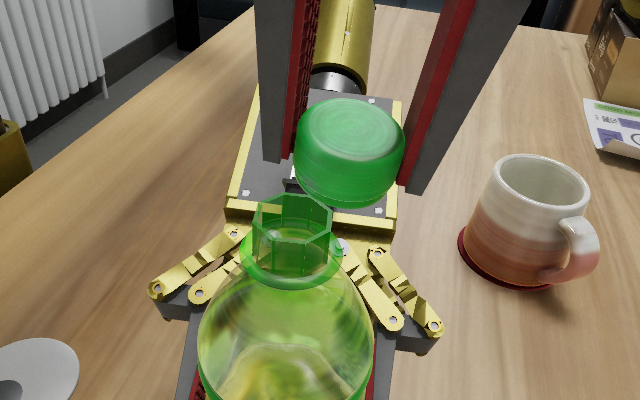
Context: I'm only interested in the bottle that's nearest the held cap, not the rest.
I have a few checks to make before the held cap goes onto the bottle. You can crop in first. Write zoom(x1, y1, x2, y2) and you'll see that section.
zoom(180, 20, 480, 320)
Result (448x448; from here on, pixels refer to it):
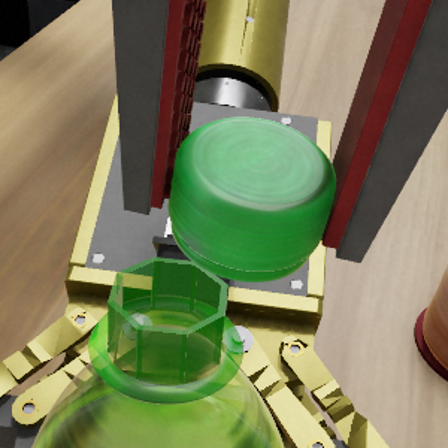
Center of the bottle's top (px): (169, 293)
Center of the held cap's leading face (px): (242, 229)
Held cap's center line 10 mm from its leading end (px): (251, 190)
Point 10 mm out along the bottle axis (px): (171, 252)
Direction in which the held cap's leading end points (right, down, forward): [-0.14, 0.68, 0.72]
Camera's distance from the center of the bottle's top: 14.7 cm
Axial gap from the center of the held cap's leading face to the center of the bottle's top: 13 mm
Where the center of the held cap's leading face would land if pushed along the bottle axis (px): (236, 281)
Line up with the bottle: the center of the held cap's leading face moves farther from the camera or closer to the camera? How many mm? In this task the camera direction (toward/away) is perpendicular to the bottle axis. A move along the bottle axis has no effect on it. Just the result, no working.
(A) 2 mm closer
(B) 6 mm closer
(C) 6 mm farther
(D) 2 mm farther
B
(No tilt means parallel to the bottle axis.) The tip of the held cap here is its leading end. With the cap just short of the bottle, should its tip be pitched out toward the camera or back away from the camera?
Out toward the camera
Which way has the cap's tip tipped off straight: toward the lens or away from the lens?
Away from the lens, by 9.2°.
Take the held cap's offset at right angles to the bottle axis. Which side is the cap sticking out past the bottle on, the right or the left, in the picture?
right
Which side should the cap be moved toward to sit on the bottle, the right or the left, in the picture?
left
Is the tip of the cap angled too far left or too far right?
Too far left
